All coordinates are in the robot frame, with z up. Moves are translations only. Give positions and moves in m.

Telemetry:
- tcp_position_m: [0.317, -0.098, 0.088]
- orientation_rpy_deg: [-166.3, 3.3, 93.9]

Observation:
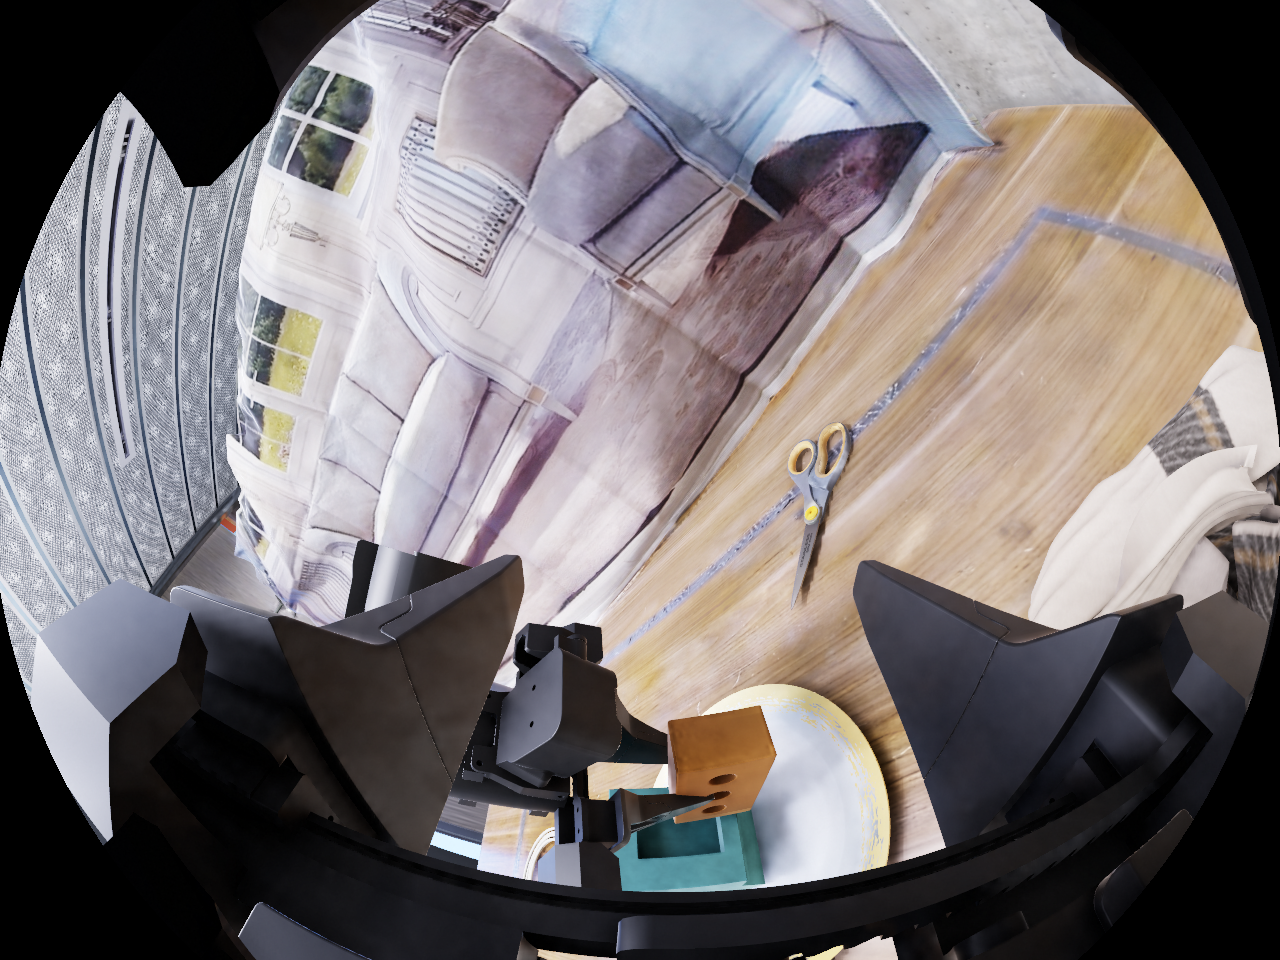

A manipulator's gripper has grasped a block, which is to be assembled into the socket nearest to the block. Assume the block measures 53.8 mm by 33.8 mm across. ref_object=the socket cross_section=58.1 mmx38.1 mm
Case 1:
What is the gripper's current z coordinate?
0.088
